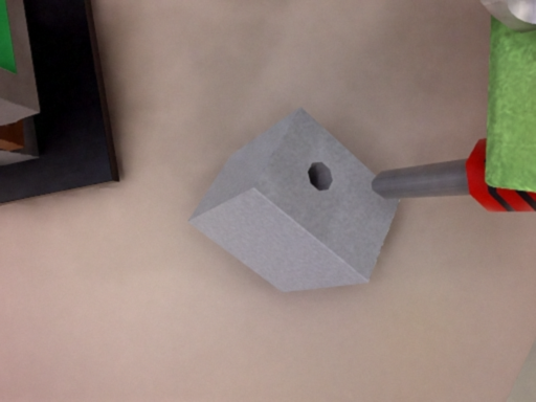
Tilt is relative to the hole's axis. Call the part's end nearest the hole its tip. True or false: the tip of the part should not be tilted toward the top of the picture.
True

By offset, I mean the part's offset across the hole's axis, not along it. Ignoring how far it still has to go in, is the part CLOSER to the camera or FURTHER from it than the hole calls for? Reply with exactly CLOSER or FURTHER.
FURTHER

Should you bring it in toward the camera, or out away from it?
In toward the camera

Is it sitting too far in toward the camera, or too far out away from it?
Too far out away from it

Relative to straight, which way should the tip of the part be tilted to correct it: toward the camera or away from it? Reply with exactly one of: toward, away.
toward

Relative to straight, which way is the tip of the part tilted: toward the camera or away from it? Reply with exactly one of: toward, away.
away

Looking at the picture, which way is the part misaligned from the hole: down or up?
Down

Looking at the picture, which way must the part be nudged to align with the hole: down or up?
Up

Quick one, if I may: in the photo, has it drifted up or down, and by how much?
Down, 9 mm
